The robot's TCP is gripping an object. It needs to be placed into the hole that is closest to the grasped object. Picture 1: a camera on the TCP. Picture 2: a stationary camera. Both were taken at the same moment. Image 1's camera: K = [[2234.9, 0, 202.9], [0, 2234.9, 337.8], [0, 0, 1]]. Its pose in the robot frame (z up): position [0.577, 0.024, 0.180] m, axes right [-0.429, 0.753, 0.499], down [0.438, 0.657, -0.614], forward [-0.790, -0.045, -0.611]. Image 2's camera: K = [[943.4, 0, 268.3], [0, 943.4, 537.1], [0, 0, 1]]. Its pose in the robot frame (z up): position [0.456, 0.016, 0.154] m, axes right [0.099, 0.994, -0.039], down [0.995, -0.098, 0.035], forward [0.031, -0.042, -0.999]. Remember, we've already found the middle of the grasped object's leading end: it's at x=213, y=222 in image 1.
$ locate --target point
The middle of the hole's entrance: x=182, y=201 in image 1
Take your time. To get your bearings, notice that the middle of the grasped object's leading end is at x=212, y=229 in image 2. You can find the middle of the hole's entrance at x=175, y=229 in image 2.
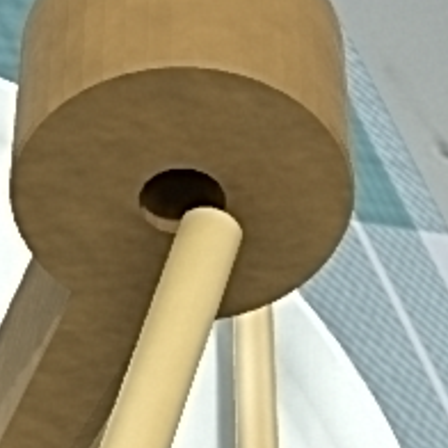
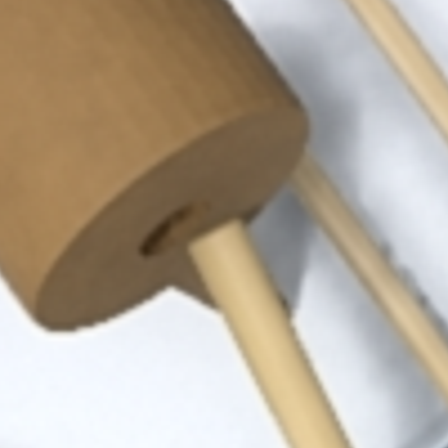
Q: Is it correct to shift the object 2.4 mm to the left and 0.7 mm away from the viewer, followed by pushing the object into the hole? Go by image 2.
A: No. Swing the object's tail end 9° to the right and 18° toward the viewer, pivoting on its leading end. Then make that move, and guide it straight in.
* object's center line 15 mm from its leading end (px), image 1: x=159, y=377
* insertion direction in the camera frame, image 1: [0.00, -0.71, 0.71]
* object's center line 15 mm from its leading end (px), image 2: x=294, y=394
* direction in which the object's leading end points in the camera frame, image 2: [-0.45, -0.83, -0.33]
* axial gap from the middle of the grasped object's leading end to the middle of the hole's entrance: 2.1 mm
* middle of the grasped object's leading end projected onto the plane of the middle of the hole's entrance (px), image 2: x=197, y=208
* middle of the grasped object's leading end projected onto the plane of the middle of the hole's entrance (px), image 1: x=213, y=205
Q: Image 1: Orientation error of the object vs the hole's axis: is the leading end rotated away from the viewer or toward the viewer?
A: toward
